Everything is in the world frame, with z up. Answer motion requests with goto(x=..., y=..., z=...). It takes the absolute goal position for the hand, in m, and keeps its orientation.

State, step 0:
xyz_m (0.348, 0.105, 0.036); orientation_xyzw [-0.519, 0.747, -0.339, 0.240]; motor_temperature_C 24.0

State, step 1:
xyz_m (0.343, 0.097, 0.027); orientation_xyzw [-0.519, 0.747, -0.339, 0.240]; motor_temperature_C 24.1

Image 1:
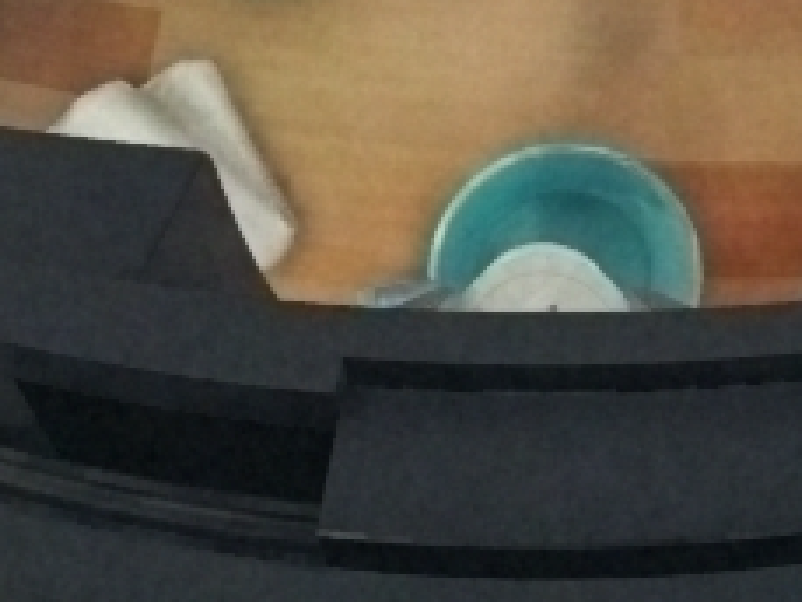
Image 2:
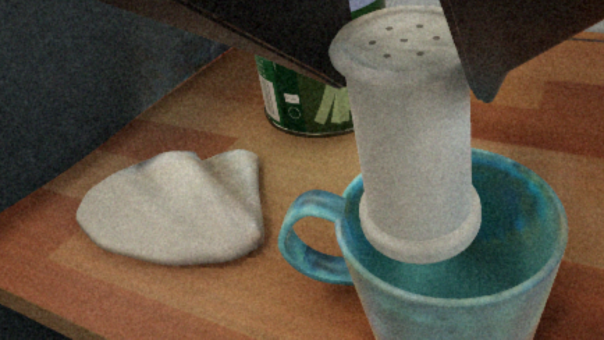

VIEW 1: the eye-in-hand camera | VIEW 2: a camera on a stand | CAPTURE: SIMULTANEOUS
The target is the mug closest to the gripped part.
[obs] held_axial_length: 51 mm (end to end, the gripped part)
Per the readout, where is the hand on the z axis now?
0.027 m
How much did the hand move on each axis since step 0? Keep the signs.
(-0.005, -0.008, -0.009)
